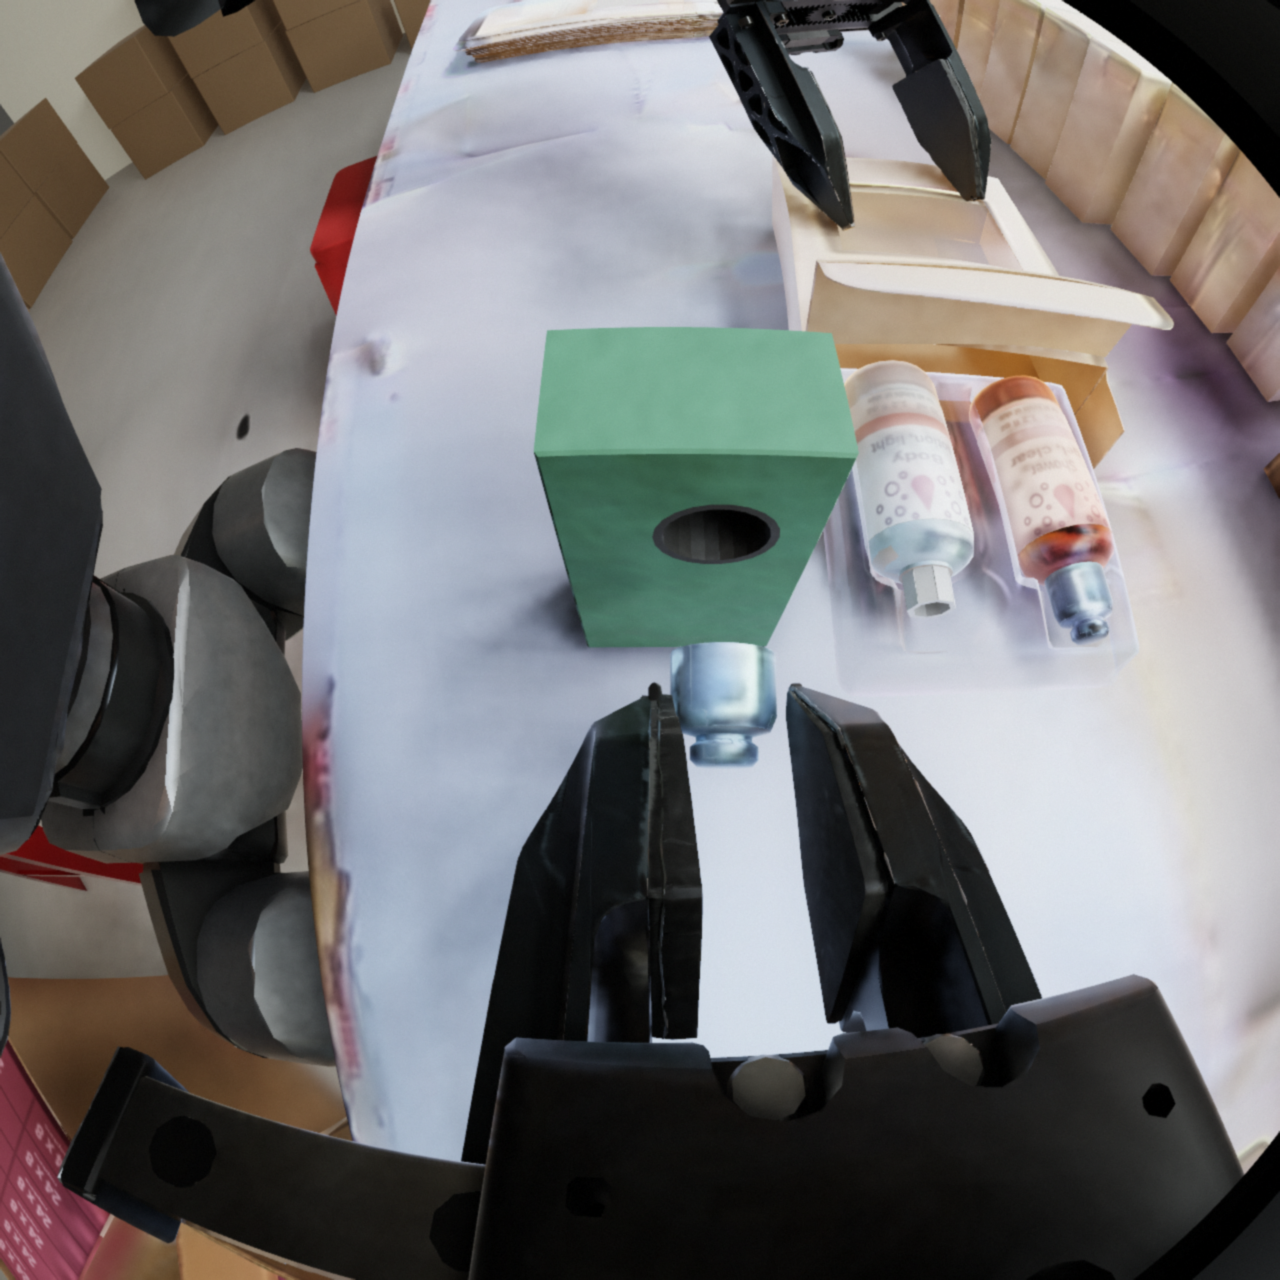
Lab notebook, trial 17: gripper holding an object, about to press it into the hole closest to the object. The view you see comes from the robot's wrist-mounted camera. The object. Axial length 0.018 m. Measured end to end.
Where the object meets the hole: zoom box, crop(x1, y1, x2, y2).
crop(470, 390, 870, 790)
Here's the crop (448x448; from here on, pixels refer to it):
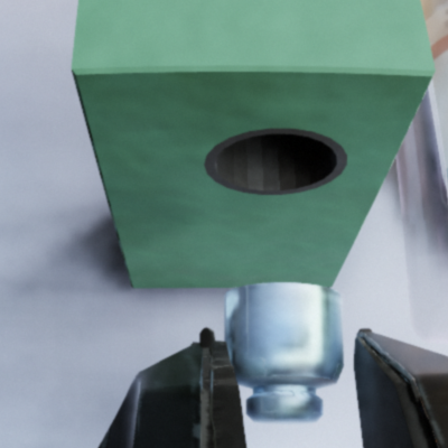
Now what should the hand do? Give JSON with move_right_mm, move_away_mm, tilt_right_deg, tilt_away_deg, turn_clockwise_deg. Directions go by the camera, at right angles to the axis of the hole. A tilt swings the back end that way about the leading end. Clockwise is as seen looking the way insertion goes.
{"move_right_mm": 0.0, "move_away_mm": -1.8, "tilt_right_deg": 1, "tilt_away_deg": -4, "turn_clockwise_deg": 0}
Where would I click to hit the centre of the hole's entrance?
[276, 164]
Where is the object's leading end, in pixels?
[283, 296]
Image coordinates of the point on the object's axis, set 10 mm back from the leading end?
[284, 363]
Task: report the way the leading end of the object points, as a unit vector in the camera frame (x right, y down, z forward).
[0.01, -0.96, 0.27]
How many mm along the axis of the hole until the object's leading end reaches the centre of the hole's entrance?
20.8 mm
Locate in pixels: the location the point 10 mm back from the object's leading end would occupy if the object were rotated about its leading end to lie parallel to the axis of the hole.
[285, 362]
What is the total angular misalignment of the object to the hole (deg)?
4
